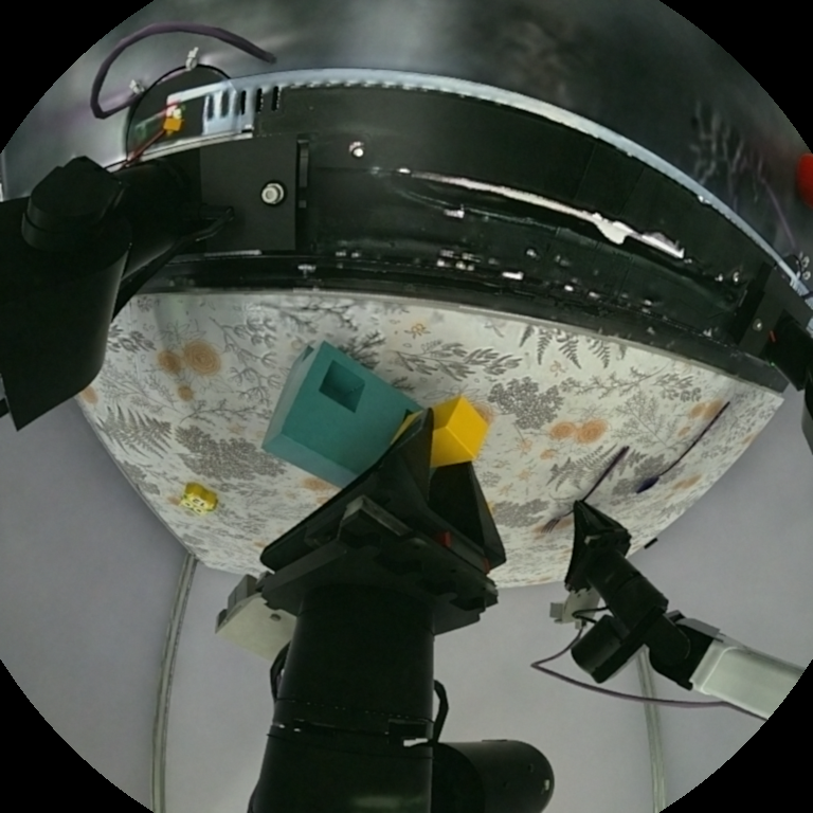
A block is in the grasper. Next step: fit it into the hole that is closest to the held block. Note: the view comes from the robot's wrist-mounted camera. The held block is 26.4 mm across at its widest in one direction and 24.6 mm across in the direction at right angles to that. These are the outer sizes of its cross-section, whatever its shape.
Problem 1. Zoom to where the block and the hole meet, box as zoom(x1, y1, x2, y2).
zoom(340, 370, 510, 540)
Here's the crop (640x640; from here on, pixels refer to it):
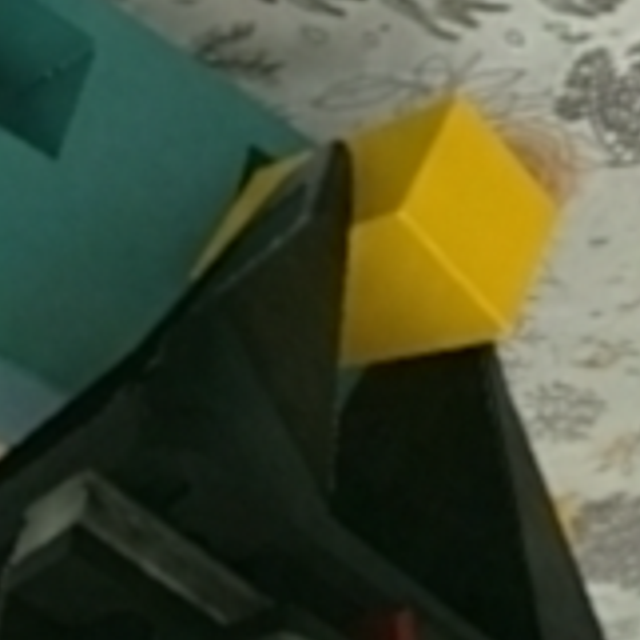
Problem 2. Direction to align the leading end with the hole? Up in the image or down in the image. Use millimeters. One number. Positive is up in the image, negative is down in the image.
5.7
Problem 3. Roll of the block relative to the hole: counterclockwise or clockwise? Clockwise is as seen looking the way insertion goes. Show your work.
Across its leading end, its midline runs from (222, 222) to (323, 322)
Matched to the hole, that would run from (214, 239) to (329, 306)
So it's rolled about 15° clockwise
Answer: Clockwise
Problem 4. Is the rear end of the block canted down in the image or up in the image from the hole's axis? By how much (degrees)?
Down, 2°
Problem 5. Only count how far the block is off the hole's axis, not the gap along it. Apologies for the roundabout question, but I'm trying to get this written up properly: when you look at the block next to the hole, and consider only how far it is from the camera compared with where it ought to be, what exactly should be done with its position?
Move it farther from the camera
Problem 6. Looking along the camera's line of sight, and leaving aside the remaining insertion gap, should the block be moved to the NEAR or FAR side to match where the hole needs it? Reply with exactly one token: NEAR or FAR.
FAR
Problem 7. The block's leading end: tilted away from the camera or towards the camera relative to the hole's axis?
Away
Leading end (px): (273, 273)
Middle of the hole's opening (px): (289, 234)
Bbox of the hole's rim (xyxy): [219, 142, 352, 325]
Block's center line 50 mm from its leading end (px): (487, 212)
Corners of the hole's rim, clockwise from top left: (250, 142), (352, 210), (328, 325), (219, 260)
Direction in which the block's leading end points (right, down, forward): [-0.60, 0.25, 0.76]
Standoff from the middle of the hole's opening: 11.9 mm
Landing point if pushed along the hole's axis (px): (230, 288)
